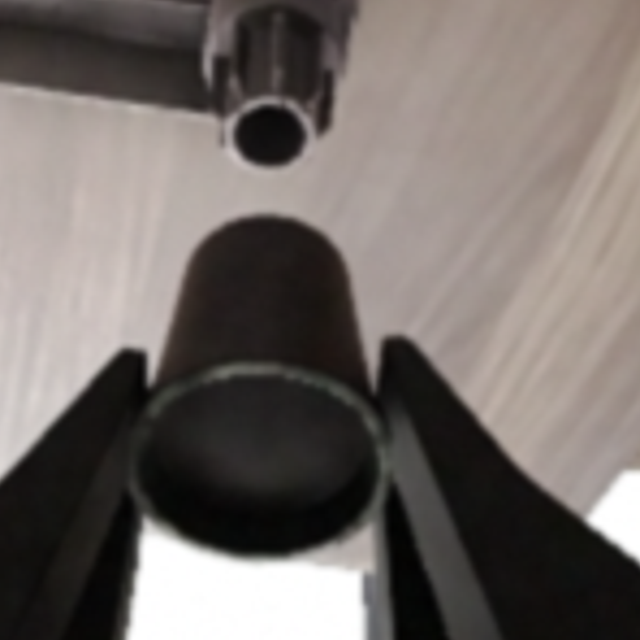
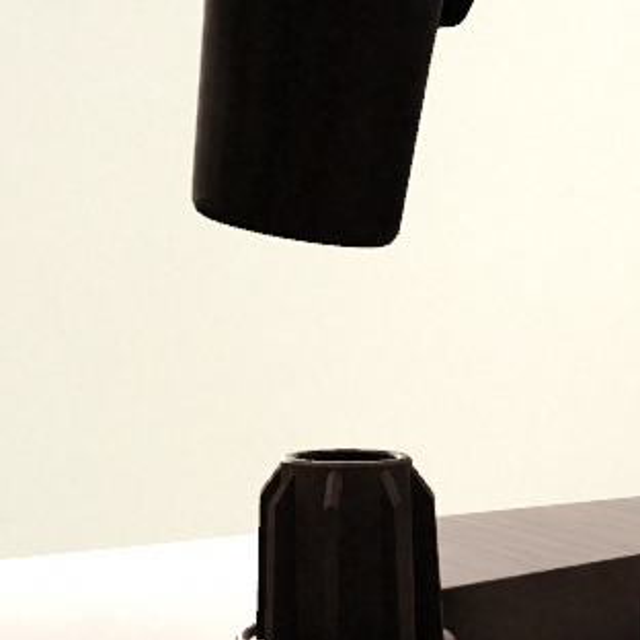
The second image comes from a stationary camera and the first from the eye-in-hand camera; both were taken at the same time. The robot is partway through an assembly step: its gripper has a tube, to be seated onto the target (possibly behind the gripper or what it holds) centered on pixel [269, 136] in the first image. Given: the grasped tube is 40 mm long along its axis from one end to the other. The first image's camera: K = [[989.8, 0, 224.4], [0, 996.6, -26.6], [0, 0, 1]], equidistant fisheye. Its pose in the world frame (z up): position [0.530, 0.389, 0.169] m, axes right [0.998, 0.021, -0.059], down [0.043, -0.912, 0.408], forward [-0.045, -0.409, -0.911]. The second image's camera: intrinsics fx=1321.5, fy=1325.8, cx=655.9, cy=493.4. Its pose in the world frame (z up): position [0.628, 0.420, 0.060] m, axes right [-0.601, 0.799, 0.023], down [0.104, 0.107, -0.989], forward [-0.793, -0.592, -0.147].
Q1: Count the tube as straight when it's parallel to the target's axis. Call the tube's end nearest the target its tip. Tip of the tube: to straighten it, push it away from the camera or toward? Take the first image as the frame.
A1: Toward
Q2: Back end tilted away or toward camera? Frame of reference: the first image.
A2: toward
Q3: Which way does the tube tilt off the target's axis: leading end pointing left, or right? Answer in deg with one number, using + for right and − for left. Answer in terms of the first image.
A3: 0
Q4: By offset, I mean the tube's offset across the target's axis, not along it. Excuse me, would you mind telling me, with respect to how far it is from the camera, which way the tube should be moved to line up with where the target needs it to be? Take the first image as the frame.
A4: Nearer the camera
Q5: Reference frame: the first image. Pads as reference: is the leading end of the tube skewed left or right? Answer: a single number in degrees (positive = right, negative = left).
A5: 0
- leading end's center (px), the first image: (266,284)
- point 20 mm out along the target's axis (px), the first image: (266,217)
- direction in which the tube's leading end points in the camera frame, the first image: [0.06, -0.20, 0.98]
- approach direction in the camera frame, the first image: [0.06, -0.41, 0.91]
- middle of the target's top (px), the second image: (348,455)
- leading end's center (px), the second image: (295,227)
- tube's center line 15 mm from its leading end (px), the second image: (312,90)
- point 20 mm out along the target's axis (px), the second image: (346,273)
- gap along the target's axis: 24.9 mm
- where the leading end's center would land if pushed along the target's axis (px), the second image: (299,449)
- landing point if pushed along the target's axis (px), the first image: (270,178)
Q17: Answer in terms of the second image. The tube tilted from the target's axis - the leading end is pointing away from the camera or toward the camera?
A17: away
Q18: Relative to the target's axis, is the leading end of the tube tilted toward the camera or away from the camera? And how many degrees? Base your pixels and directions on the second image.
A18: 10 deg away
